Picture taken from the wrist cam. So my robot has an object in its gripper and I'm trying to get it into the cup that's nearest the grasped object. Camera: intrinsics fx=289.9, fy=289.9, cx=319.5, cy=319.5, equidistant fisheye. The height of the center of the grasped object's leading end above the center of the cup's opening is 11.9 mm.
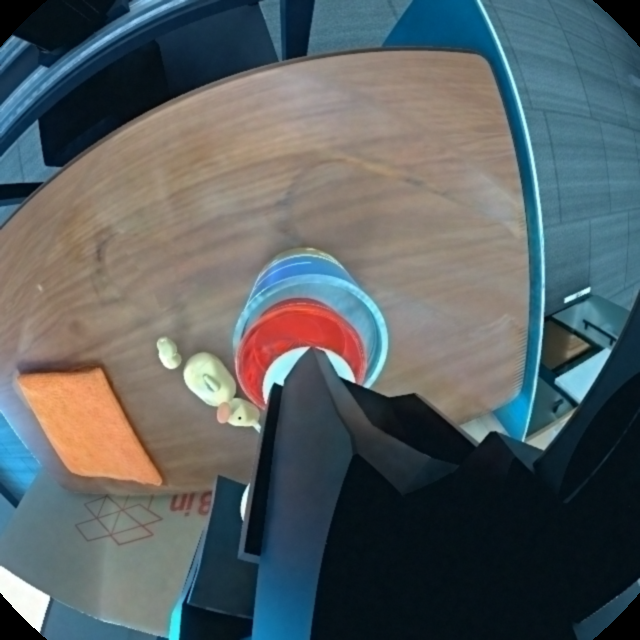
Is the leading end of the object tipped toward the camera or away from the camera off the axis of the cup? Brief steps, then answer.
Leading end at (309, 388)
10 mm back along its center line: (310, 405)
If it were straight, that would be at (311, 408)
The difference has a component of 3.0 px toward the camera
At about 2.63 px/mm, that's 3.0 / 2.63 = 1.1 mm
Its rear end leans asin(1.1 / 10) = 6° that way, so its leading end points away from the camera
=> away
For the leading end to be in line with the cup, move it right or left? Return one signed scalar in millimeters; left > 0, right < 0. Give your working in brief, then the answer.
Leading end at (309, 388), cup at (301, 370)
Gap along the axis ≈ 11.9 mm
Pushed straight in, it lands at (307, 368)
Its miss has a component of 5.4 px right
Scale that way ≈ 2.83 px/mm
Offset = 5.4 / 2.83 = 1.9 mm
=> 1.9
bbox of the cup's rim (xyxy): [241, 314, 361, 416]
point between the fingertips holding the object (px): (302, 451)
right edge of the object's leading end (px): (354, 383)
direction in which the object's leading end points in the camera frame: [-0.08, -0.27, 0.96]
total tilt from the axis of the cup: 7°
